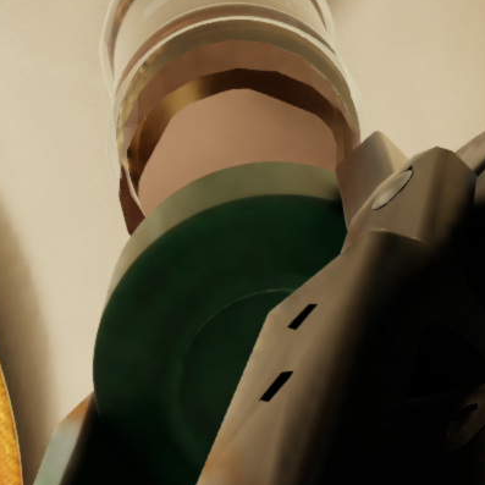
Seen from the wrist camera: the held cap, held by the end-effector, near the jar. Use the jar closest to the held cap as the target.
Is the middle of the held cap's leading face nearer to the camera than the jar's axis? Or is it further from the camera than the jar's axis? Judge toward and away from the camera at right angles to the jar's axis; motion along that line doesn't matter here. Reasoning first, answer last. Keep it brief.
Leading end at x=271, y=319, jar at x=242, y=190
Gap along the axis ≈ 33.0 mm
Pushed straight on, it lands at x=252, y=222
Its miss has a component of 33.4 px further from the camera
Scale that way ≈ 6.57 px/mm
Offset = 33.4 / 6.57 = 5.1 mm
Answer: further
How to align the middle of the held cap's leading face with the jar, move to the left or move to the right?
left
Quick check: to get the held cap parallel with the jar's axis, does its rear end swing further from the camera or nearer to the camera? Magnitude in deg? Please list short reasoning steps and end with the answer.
If it were straight, the held cap would be seen about 25° from end-on
It's seen about 23° from end-on
Its rear end leans 25 - 23 = 2° nearer to the camera, so its leading end points further from the camera
Answer: further, 2°
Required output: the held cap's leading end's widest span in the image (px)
331 px
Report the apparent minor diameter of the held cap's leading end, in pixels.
307 px
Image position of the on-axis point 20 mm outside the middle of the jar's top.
x=251, y=242
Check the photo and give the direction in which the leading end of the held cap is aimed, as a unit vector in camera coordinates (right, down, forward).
[-0.06, -0.24, 0.97]
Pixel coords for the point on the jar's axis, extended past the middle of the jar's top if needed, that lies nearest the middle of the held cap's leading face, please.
x=259, y=282
